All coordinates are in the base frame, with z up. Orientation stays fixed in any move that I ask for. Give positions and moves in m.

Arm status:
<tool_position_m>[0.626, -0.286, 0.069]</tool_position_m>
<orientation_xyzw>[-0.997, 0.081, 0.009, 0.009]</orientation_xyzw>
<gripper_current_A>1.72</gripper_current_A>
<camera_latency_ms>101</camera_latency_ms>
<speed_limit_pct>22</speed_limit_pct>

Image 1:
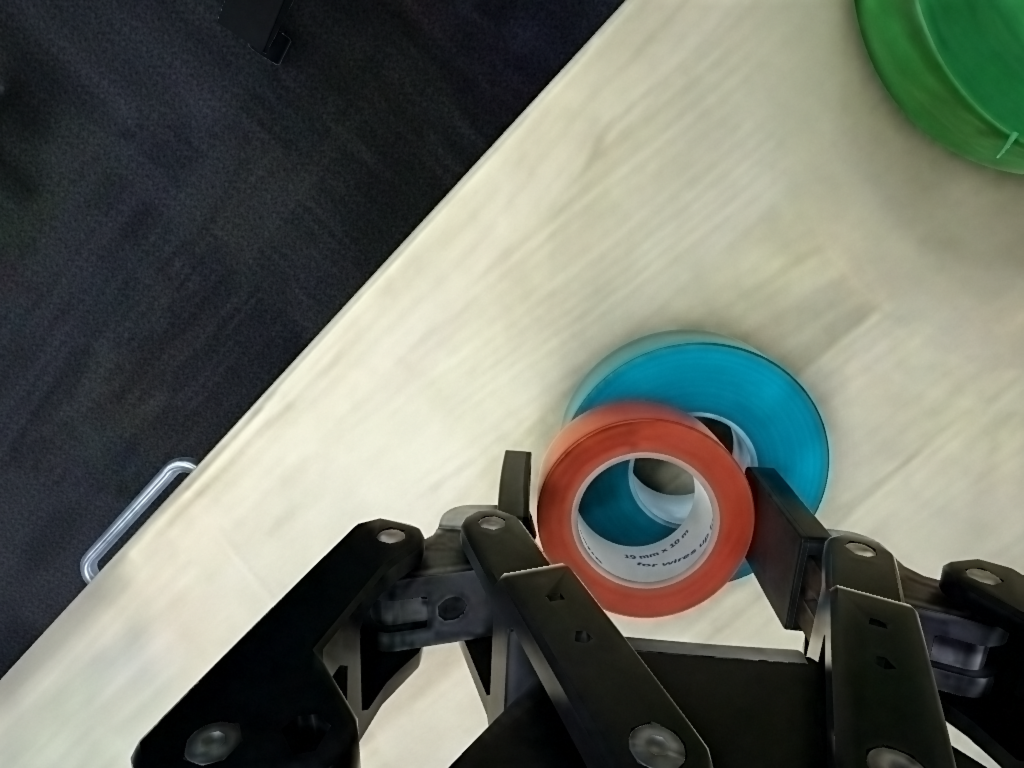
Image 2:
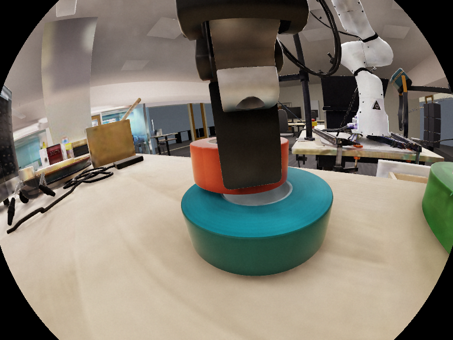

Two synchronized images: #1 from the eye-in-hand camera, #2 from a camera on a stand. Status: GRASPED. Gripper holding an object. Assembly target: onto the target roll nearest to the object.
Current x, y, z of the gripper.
[0.626, -0.286, 0.069]
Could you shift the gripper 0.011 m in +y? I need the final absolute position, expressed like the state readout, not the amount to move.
[0.626, -0.275, 0.069]
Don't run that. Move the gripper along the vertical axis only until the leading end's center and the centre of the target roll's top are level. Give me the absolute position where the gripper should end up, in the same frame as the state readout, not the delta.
[0.626, -0.286, 0.067]
